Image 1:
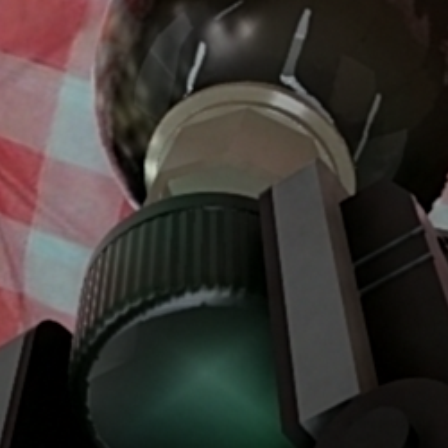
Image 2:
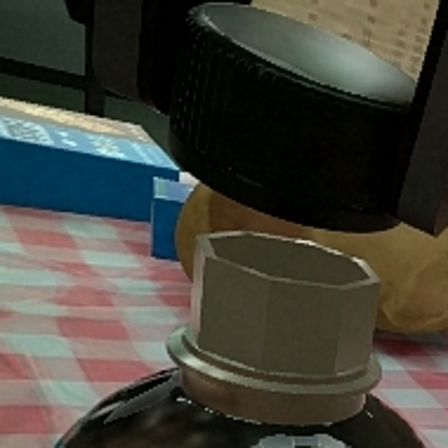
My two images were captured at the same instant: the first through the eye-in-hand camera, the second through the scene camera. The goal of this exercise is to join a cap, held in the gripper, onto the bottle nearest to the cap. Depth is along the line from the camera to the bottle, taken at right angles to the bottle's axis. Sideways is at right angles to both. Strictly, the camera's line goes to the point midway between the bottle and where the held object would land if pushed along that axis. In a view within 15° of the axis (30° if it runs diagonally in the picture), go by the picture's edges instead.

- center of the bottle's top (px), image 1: (227, 241)
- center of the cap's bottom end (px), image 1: (210, 300)
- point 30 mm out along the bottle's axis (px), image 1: (170, 391)
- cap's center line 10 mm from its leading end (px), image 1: (210, 356)
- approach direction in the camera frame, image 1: [0.21, -0.53, 0.82]
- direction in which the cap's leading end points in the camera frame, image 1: [0.01, -0.58, 0.82]
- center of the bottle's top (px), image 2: (292, 258)
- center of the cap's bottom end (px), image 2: (295, 178)
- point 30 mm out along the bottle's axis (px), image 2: (317, 39)
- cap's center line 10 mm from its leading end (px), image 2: (309, 109)
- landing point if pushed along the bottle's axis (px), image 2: (286, 259)
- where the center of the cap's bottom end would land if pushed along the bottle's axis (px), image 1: (229, 249)
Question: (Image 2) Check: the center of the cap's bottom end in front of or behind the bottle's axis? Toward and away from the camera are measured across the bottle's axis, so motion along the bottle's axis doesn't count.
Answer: in front
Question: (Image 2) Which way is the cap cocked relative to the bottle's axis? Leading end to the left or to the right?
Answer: left
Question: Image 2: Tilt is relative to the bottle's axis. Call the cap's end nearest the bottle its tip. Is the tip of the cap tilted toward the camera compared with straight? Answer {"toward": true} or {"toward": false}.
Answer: {"toward": false}
